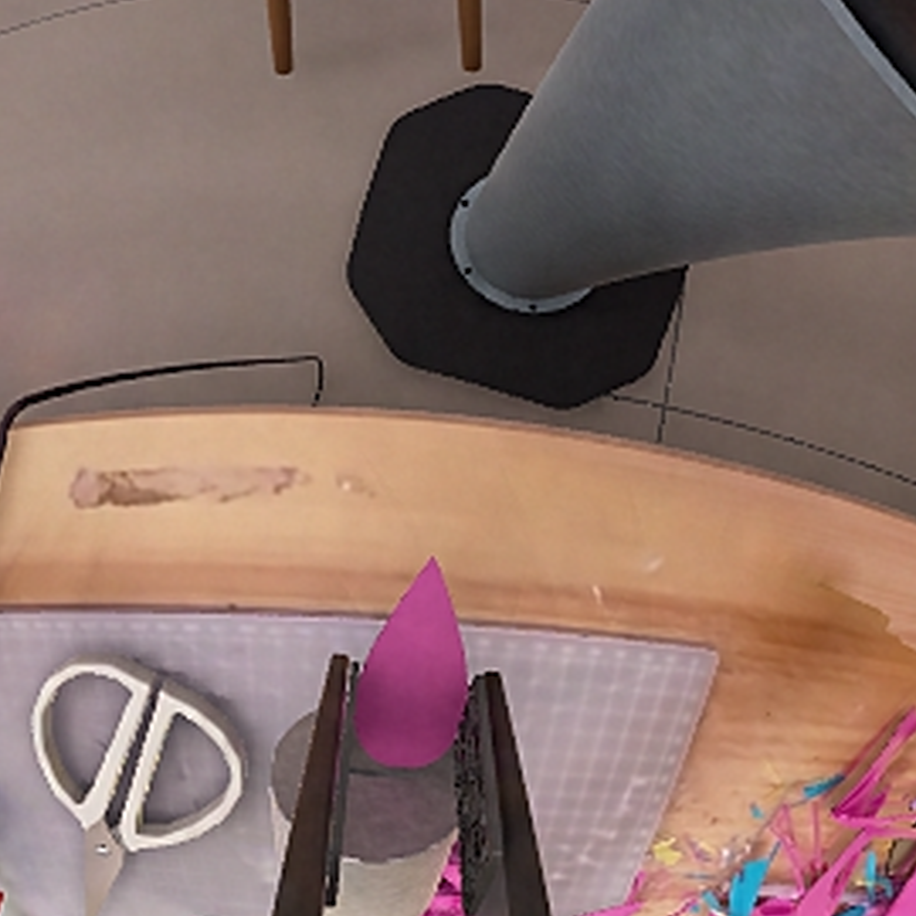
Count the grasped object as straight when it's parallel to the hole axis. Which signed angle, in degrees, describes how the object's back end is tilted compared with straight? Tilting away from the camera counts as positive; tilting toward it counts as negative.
+2°

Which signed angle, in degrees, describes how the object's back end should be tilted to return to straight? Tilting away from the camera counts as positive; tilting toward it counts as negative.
-2°

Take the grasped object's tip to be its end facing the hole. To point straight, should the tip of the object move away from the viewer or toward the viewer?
away

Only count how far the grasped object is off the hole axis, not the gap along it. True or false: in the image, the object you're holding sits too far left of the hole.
False

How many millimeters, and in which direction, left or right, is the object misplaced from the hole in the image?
7.4 mm, right

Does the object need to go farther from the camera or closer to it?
Closer to the camera, by 1.9 mm.

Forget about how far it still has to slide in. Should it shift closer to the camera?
Yes
